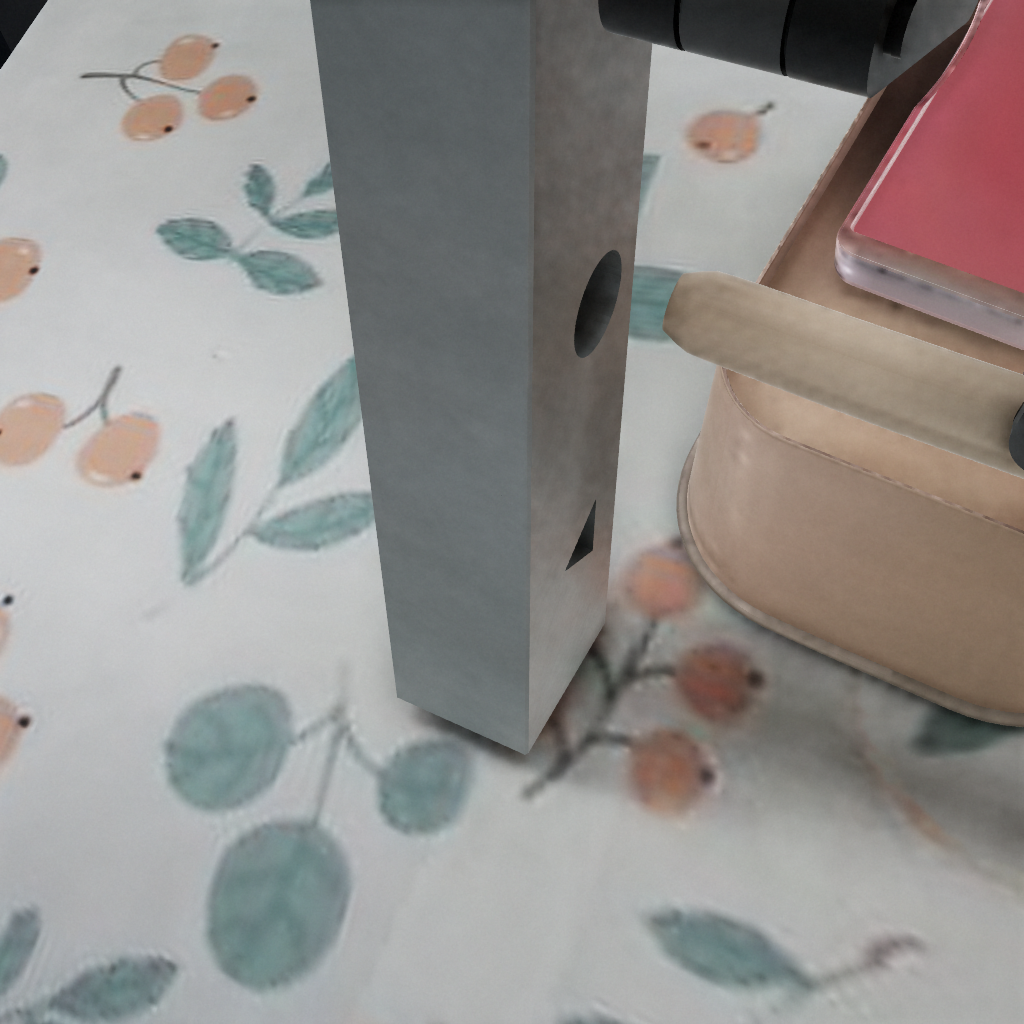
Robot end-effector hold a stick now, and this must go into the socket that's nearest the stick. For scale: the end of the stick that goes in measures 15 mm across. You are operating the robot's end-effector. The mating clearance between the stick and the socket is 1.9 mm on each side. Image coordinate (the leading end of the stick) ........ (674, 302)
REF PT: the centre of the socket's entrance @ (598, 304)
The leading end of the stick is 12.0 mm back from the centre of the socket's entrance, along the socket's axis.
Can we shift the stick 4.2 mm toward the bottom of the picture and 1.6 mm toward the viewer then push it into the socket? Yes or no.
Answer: No. Tilt the stick's rear end 4.5° toward the viewer, pivoting on its leading end. Then make that move, and push it straight in.
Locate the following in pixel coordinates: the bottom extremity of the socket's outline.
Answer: (581, 358)
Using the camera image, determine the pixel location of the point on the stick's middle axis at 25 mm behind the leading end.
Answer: (817, 352)
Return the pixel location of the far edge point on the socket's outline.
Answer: (614, 308)
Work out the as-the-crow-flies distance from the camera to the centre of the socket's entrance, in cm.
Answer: 22.1 cm
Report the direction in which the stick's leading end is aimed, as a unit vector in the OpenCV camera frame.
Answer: [-0.90, -0.37, 0.23]
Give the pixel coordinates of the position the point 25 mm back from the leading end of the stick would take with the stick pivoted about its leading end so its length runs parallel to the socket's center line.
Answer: (818, 347)
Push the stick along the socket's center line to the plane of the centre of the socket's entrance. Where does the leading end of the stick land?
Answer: (608, 281)
